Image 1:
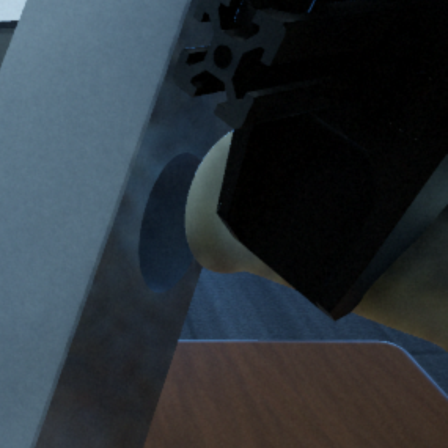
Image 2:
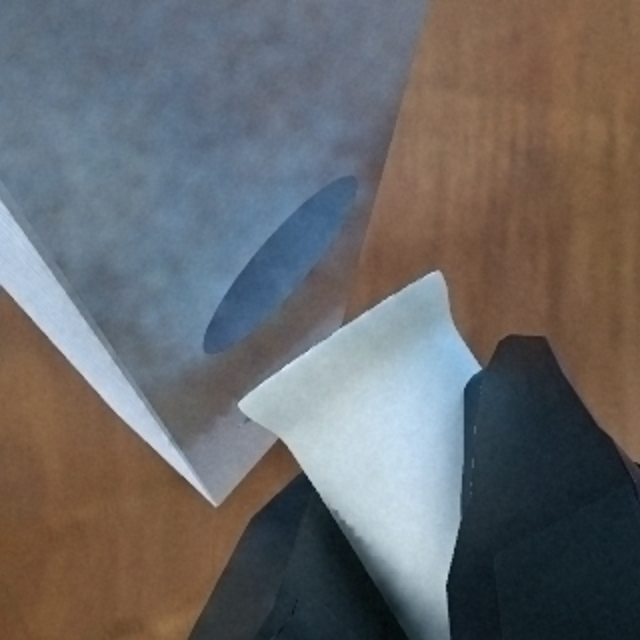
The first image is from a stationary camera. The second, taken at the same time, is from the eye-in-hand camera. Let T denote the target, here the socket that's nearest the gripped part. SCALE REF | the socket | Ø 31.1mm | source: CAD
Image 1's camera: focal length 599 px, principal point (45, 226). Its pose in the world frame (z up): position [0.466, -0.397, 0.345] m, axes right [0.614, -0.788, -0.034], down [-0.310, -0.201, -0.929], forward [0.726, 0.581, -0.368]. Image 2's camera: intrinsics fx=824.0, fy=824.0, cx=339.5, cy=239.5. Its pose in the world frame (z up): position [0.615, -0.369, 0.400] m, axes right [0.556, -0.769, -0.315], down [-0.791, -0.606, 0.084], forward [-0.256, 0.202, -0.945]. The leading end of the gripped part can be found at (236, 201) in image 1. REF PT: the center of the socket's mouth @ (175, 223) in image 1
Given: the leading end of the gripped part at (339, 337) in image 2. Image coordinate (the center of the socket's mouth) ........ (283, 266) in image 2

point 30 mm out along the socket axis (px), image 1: (319, 256)
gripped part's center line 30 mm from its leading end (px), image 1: (387, 242)
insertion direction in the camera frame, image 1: [-0.78, -0.21, 0.60]
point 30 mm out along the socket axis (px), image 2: (456, 412)
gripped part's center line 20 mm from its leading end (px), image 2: (430, 475)
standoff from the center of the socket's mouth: 13.0 mm
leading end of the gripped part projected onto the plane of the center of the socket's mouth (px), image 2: (262, 271)
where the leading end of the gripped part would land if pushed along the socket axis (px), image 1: (178, 190)
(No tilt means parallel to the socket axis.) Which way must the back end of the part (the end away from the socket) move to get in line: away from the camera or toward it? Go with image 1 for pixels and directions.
Away from the camera
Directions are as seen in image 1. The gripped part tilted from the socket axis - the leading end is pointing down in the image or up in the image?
up
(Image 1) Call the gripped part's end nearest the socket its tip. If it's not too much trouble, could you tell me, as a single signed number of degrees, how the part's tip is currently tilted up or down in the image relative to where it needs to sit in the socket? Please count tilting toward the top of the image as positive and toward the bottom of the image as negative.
+4°
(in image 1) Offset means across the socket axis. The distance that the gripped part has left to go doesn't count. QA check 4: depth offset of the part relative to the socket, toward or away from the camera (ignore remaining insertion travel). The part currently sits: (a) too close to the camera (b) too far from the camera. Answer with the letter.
a
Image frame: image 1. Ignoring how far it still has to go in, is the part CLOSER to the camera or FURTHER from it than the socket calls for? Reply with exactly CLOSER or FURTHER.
CLOSER
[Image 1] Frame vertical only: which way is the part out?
Toward the top
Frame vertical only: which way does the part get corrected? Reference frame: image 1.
Toward the bottom
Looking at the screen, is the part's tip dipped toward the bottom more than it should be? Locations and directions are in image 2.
No
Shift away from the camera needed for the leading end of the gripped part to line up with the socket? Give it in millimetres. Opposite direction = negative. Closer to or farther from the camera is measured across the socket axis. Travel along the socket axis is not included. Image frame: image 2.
7.3
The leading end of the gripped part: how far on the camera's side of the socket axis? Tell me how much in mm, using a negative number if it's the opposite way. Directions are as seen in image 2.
7.3
